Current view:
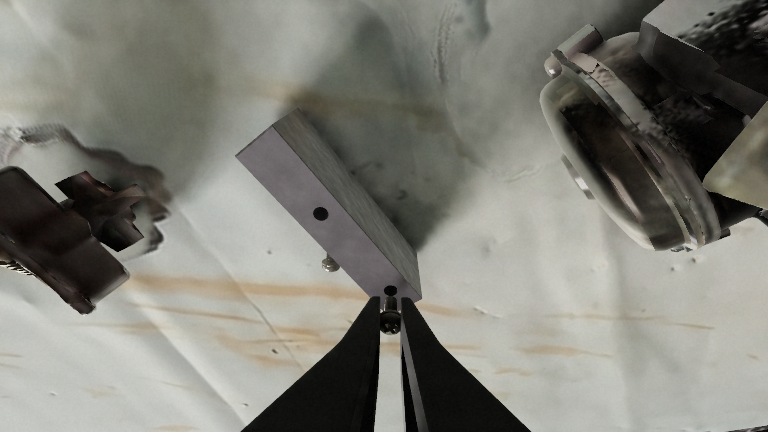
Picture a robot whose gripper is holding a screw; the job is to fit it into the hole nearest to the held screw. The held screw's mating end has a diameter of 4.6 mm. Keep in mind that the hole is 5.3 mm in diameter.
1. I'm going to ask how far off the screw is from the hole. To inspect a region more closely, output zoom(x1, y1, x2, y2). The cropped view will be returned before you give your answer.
zoom(330, 270, 430, 370)
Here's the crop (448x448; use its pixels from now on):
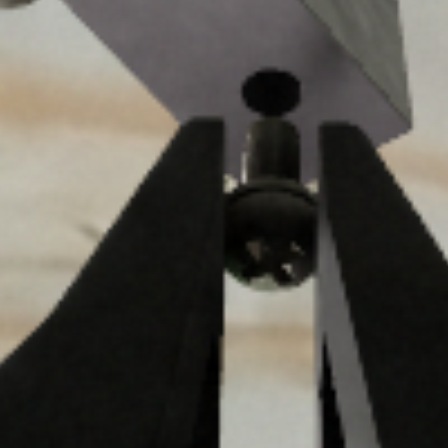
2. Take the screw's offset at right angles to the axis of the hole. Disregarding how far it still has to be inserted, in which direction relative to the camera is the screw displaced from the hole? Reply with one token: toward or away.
away
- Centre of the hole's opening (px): (272, 93)
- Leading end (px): (272, 135)
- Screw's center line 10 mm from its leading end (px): (271, 219)
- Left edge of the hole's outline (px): (240, 92)
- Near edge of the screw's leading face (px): (272, 113)
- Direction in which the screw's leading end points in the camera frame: [0.03, -0.43, 0.90]
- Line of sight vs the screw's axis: 40 degrees
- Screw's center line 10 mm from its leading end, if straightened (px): (272, 223)
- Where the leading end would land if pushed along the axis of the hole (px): (272, 108)
